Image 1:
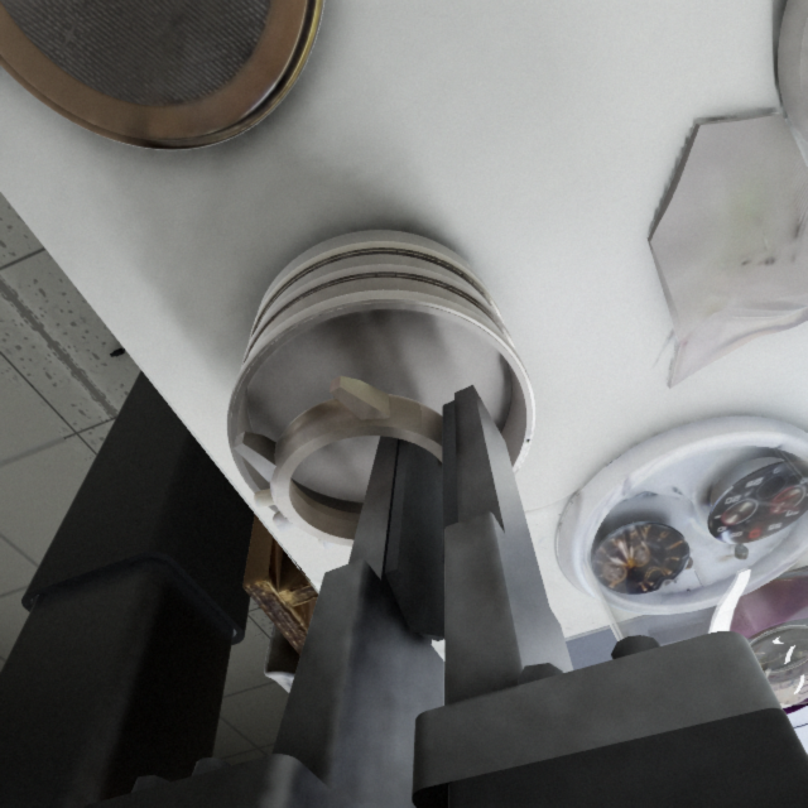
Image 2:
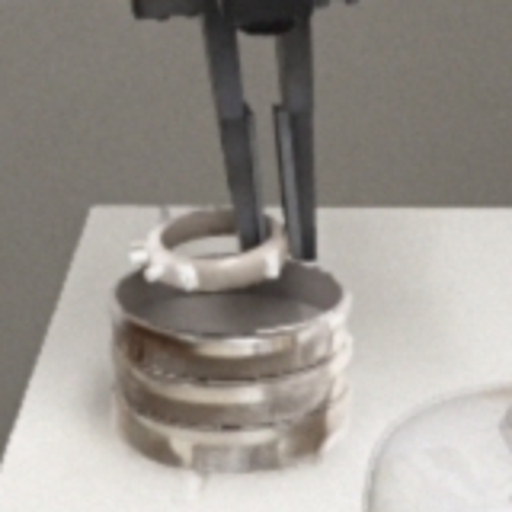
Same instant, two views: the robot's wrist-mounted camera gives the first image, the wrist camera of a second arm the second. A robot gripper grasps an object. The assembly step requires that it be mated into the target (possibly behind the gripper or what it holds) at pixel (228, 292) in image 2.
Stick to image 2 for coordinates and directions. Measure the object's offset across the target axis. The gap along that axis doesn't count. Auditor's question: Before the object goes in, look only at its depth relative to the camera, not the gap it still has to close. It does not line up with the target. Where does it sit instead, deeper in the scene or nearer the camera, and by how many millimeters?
Deeper in the scene, 2 mm
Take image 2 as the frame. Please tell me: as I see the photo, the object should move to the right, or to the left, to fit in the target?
To the right
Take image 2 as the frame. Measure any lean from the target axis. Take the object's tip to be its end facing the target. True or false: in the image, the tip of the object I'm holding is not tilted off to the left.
True
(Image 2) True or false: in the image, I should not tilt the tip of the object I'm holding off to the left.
False
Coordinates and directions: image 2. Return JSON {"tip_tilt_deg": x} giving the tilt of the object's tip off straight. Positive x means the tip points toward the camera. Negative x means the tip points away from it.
{"tip_tilt_deg": -5}
